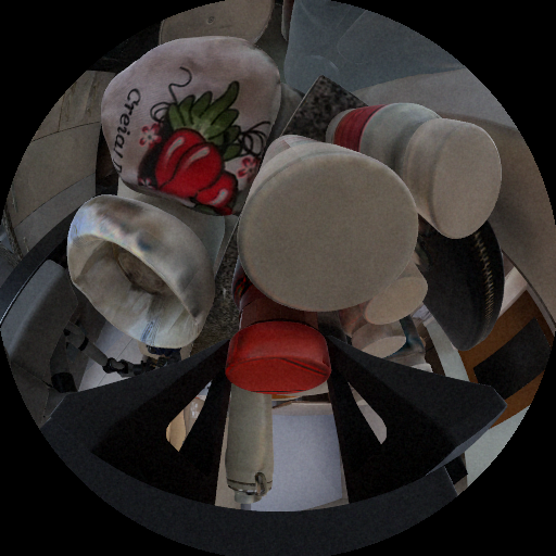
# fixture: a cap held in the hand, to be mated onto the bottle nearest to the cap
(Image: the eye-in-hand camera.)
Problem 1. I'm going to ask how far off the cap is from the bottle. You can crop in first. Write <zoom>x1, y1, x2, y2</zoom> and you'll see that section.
<zoom>170, 260, 350, 440</zoom>
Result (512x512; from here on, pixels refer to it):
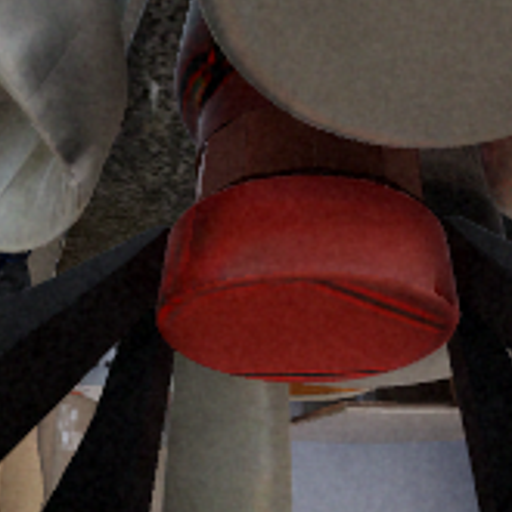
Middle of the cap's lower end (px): [307, 256]
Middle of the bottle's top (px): [310, 233]
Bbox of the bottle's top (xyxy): [192, 167, 427, 278]
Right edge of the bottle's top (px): [426, 228]
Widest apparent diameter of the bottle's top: 235 px
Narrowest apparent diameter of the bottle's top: 111 px
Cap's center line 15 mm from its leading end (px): [308, 336]
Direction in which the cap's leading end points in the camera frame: [-0.01, -0.63, 0.78]
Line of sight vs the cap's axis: 60 degrees
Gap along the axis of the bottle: 5 mm
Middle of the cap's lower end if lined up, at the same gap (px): [310, 256]
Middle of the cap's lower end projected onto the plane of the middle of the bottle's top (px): [307, 233]

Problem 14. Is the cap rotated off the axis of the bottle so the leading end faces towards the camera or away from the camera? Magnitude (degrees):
Away, 4 degrees

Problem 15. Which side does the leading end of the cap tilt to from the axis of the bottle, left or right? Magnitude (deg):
0 degrees
